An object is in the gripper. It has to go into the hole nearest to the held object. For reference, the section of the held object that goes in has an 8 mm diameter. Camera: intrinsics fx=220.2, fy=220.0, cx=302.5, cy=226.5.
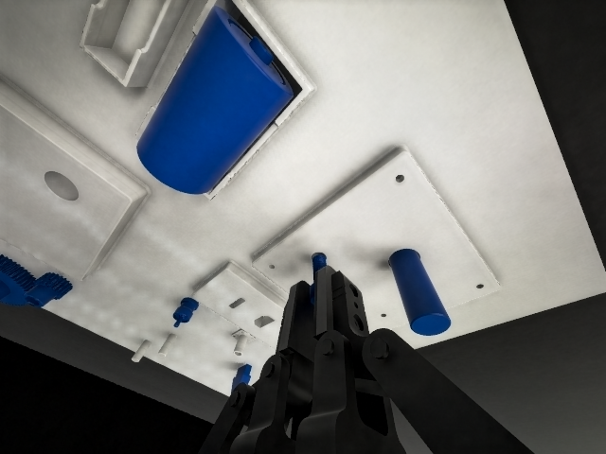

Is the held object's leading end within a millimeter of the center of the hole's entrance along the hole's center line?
Yes

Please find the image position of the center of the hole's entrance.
(318, 257)

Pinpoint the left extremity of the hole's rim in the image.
(311, 257)

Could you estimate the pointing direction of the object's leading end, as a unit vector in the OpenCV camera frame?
[-0.01, -0.64, 0.77]

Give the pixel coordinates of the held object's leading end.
(319, 259)

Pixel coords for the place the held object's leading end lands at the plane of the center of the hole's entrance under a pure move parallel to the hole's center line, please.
(319, 258)

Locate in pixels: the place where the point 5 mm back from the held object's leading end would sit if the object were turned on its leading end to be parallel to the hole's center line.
(318, 264)

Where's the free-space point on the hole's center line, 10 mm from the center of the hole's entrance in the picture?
(318, 269)

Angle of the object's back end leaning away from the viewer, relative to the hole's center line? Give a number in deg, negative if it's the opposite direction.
5.9

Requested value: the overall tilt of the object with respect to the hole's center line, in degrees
8.8°

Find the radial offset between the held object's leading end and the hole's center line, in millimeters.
0.2 mm
